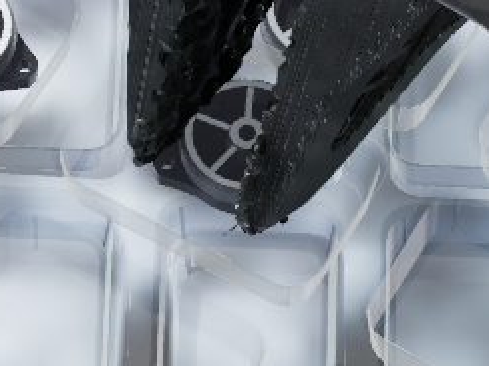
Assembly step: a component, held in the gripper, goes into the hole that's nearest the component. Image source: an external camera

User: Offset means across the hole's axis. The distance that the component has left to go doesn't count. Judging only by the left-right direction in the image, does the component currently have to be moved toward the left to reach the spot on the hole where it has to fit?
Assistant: Yes
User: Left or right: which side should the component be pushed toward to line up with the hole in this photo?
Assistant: left
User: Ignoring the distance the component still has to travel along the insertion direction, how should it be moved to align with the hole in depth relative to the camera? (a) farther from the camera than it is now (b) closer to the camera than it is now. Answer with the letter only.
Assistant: a
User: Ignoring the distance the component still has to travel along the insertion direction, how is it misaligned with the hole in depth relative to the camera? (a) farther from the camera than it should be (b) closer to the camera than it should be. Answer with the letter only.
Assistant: b
